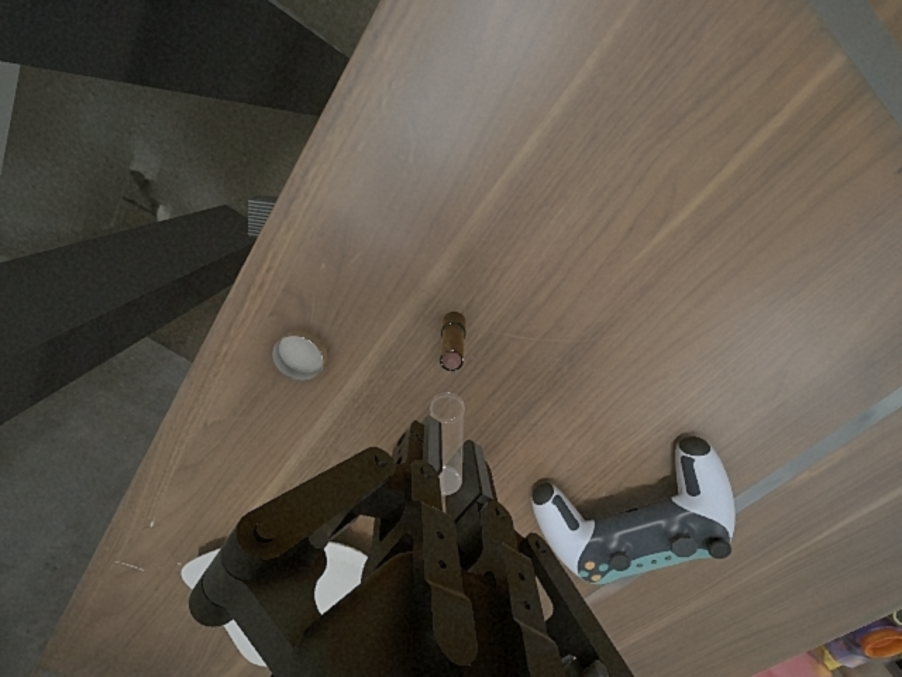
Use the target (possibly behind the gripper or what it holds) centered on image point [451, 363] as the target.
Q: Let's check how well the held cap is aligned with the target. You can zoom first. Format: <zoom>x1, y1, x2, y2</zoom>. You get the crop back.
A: <zoom>370, 310, 520, 460</zoom>
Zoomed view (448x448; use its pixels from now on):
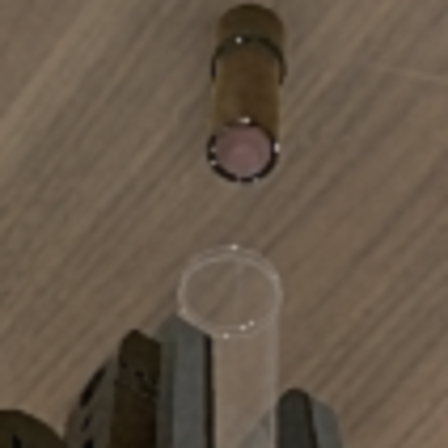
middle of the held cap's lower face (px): [230, 287]
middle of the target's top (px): [242, 160]
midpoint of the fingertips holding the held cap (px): [215, 428]
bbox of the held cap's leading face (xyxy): [180, 246, 281, 328]
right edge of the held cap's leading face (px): [281, 291]
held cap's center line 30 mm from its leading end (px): [221, 402]
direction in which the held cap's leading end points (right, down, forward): [0.04, -0.45, 0.89]
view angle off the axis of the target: 30.0 deg
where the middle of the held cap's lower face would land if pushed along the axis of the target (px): [237, 189]
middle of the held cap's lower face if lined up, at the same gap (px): [235, 255]
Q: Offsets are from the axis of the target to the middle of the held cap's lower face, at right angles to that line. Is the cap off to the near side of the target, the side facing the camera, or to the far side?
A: far
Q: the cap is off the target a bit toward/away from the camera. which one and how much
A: away, 7.0 mm
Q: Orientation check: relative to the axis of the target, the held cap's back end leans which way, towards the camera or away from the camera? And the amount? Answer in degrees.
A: away, 0.2 deg
